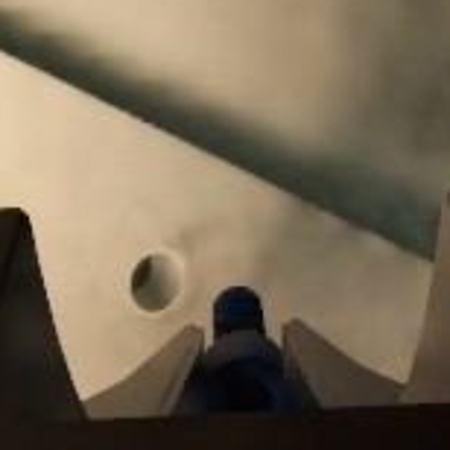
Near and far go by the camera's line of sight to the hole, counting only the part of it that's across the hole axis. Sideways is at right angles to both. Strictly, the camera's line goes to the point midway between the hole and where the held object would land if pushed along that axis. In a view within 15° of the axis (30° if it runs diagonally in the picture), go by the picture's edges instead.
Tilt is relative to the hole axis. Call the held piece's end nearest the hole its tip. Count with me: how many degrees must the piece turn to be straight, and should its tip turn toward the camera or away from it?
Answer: 15.4 degrees, toward the camera.
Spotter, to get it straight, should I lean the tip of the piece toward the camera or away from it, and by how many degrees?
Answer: Toward the camera, 15.4°
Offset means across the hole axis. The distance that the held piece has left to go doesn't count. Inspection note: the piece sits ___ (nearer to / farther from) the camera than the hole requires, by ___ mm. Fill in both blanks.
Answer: Farther from, 8.0 mm
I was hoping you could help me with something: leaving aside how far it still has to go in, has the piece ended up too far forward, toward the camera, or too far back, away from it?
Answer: back
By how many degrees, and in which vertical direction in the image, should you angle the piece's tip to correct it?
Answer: 20.4° down
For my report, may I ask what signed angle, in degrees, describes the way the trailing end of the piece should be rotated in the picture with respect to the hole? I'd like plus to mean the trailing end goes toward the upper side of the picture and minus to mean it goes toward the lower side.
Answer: +20.4°
